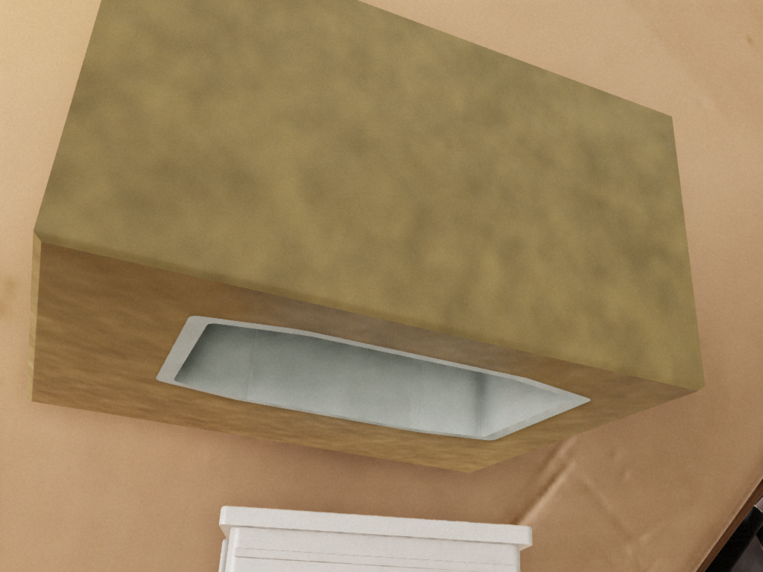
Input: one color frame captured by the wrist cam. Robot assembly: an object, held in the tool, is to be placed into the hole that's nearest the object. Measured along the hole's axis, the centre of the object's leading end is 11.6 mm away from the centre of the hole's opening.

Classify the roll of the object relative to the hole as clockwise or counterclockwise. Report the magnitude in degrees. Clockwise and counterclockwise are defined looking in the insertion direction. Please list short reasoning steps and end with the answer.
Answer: Across its leading end, its midline runs from [226, 516] to [514, 535]
Matched to the hole, that would run from [230, 510] to [497, 540]
So it's rolled about 17° counterclockwise
So: 17° counterclockwise
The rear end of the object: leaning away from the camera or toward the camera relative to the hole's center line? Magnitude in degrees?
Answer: 0°
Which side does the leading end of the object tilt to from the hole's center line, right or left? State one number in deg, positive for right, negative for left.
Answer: -1
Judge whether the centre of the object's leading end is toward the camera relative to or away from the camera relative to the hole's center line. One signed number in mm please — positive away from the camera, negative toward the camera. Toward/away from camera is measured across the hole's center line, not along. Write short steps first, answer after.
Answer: Leading end at [372, 526], hole at [369, 389]
Gap along the axis ≈ 11.6 mm
Pushed straight in, it lands at [377, 449]
Its miss has a component of 57.8 px away from the camera
Scale that way ≈ 1.98 px/mm
Offset = 57.8 / 1.98 = 29.2 mm
So: 29.2
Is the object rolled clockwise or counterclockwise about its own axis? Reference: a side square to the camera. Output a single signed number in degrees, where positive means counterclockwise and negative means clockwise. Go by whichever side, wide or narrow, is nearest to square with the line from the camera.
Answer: -5
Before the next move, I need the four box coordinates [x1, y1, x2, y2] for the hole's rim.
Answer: [170, 315, 584, 440]
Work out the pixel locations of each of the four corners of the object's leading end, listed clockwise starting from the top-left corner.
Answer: [220, 504], [533, 525], [497, 544], [231, 527]
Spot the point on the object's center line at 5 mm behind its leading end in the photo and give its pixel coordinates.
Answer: [370, 561]
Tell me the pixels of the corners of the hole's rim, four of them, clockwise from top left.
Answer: [212, 315], [584, 394], [476, 440], [170, 385]
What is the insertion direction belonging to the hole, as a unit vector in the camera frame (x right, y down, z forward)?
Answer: [0.06, -0.90, 0.43]
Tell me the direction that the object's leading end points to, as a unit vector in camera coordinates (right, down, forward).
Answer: [0.05, -0.90, 0.43]
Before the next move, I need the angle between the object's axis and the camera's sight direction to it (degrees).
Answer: 82
